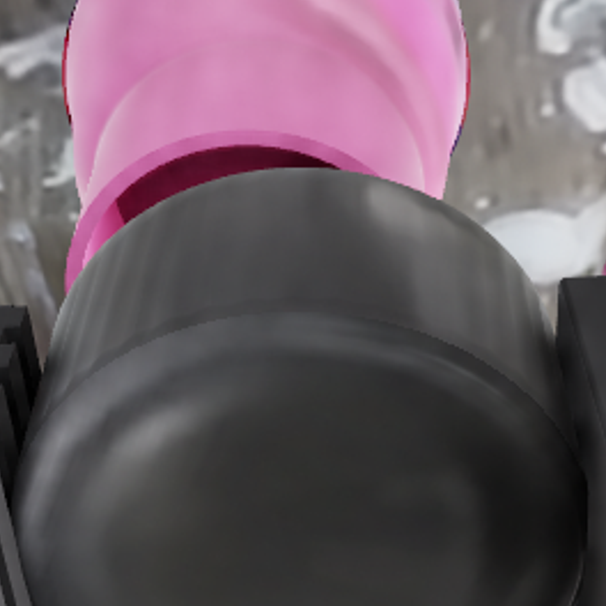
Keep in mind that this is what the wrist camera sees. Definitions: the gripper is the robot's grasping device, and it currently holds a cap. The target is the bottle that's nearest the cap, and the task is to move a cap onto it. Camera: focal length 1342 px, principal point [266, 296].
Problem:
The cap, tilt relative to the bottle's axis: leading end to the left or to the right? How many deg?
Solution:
0°
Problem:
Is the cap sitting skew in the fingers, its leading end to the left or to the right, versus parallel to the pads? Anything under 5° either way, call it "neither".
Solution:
neither
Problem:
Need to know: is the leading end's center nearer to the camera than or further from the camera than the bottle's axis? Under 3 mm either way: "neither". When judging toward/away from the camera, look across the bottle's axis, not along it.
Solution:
neither
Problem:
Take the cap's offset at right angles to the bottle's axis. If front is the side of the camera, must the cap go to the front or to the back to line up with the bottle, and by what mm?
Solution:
To the front, 1.5 mm.
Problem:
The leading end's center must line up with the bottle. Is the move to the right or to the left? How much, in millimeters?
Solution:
4.0 mm left
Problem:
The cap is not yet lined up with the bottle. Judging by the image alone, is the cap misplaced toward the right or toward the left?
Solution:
Toward the right
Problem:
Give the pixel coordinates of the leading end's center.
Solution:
[302, 390]
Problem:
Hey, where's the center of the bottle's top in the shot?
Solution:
[250, 297]
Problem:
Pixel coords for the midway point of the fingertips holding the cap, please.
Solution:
[300, 413]
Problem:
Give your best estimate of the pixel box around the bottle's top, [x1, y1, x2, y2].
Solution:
[67, 130, 437, 441]
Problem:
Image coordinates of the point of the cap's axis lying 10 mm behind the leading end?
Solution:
[300, 483]
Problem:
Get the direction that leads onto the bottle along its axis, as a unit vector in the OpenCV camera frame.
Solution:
[0.03, -0.55, 0.84]
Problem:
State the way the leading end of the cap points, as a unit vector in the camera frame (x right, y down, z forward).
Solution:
[0.03, -0.54, 0.84]
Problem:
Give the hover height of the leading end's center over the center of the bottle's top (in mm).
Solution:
9.3
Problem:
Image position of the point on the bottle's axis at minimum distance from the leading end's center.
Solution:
[245, 370]
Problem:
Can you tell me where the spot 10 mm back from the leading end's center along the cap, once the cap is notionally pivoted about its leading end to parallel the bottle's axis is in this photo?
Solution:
[301, 484]
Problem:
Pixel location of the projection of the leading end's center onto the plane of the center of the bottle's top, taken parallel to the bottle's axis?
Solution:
[303, 316]
